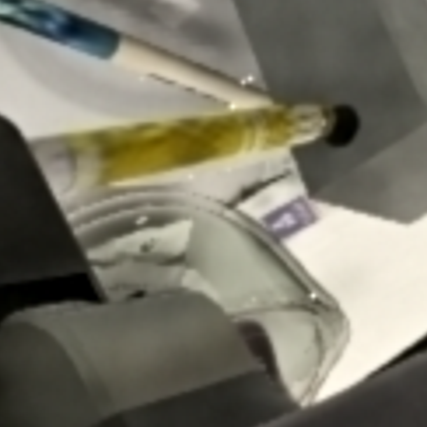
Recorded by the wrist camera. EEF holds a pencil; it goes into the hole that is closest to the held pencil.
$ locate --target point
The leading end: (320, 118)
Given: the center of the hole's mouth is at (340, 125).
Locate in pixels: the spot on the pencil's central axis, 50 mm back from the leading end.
(164, 145)
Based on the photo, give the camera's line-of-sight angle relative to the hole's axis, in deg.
34°
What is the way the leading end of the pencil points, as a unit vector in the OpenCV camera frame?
[0.57, -0.08, 0.82]
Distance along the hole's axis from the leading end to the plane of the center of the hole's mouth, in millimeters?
7.6 mm
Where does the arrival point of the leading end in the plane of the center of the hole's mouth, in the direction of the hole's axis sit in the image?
(341, 126)
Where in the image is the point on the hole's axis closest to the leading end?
(319, 117)
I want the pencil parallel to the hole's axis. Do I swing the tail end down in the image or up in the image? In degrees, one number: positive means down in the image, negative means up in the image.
-14
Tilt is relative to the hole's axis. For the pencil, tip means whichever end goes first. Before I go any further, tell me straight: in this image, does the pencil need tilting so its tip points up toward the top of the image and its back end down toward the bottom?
No
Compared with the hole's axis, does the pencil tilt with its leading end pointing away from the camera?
Yes
